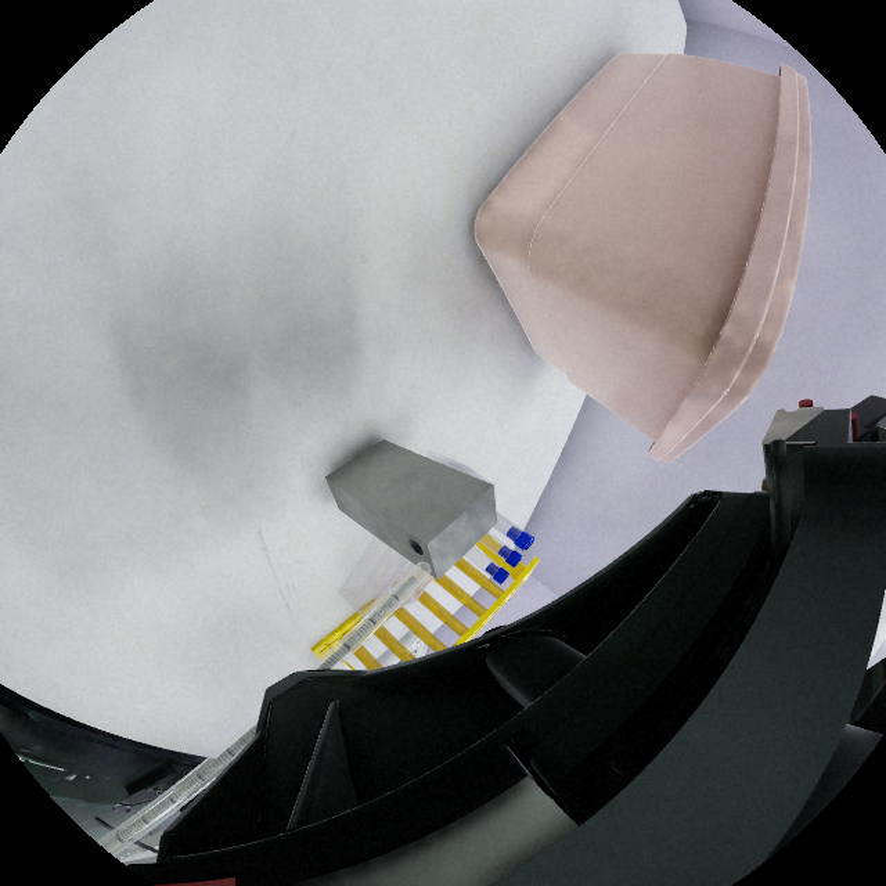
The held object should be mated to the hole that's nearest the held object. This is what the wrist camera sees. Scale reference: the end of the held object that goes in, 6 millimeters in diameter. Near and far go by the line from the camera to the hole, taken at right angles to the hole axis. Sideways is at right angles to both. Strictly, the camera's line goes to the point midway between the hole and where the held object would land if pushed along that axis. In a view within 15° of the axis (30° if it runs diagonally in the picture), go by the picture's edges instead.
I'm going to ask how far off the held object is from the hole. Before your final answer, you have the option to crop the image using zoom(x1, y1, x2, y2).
zoom(340, 520, 480, 660)
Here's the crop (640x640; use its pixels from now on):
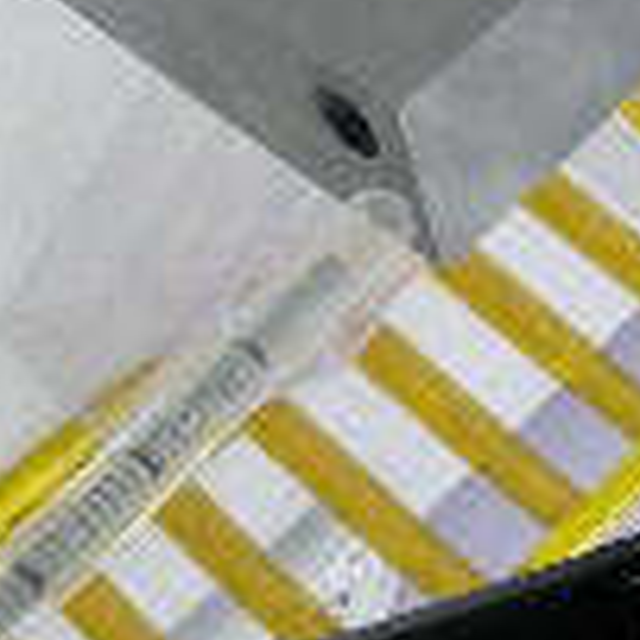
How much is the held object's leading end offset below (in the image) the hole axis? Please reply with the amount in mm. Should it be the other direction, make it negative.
+8.2
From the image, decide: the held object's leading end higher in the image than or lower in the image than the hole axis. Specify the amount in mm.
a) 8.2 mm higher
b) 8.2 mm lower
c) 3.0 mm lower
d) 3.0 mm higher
b
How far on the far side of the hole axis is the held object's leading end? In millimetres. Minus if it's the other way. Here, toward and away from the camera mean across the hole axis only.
-7.3
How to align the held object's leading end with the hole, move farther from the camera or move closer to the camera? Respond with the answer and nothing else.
Farther
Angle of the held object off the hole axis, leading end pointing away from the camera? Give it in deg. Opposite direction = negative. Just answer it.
+13.7
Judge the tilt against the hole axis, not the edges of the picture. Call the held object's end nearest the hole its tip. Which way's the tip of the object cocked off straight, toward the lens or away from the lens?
Away
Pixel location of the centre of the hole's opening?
(345, 121)
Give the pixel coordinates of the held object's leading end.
(393, 206)
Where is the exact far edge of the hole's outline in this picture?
(333, 133)
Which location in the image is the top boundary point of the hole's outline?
(314, 86)
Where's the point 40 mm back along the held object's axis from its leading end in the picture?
(72, 535)
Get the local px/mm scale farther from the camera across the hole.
4.0
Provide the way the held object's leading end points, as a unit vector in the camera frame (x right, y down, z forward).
[0.54, -0.39, 0.75]
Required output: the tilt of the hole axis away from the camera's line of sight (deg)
69.3°
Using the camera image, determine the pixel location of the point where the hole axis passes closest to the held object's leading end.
(307, 153)
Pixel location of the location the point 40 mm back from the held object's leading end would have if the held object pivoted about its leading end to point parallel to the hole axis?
(25, 519)
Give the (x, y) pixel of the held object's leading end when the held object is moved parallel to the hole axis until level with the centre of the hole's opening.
(431, 172)
